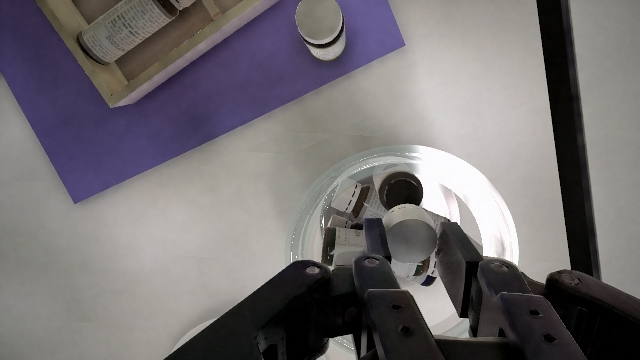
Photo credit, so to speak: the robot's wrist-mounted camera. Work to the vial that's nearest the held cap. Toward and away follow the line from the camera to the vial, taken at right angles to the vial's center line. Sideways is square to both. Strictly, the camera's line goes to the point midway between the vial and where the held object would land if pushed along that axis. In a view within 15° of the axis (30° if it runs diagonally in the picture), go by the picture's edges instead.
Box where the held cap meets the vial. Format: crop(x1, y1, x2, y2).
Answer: crop(360, 170, 470, 280)
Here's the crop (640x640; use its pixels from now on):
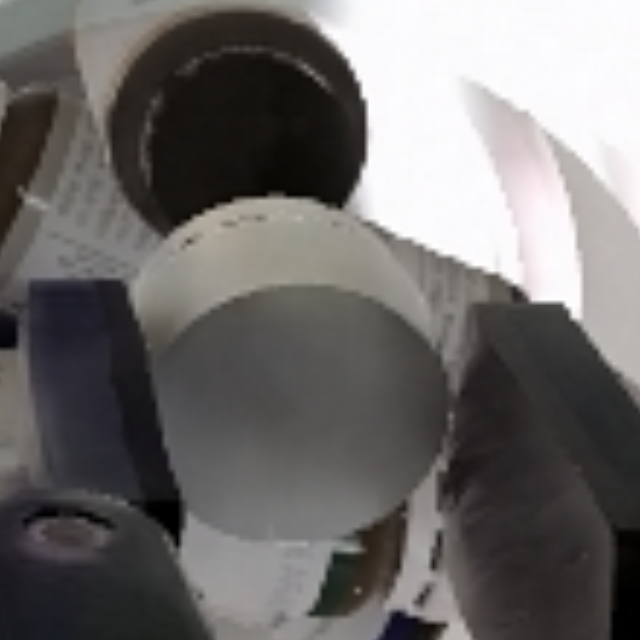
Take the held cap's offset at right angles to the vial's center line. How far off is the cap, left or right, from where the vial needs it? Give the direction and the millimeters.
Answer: 5 mm left
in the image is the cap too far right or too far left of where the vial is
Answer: too far left
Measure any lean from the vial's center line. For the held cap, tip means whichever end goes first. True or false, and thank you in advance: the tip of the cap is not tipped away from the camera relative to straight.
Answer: True
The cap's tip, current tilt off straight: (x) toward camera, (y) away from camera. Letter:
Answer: x
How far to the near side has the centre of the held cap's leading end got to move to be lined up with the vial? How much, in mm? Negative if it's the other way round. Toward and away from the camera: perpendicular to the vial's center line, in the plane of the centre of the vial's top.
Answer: 2
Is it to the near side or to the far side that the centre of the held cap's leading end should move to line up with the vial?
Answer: near side
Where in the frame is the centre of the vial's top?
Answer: (251, 159)
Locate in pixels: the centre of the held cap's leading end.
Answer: (267, 320)
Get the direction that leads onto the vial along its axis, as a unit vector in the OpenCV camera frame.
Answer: [0.07, -0.19, 0.98]
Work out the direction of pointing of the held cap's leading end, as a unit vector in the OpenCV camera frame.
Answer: [0.06, -0.40, 0.92]
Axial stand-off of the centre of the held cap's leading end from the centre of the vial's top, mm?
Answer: 35 mm
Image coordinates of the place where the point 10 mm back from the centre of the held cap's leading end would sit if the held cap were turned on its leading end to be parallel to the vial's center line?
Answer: (286, 363)
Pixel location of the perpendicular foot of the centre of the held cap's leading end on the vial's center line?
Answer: (314, 272)
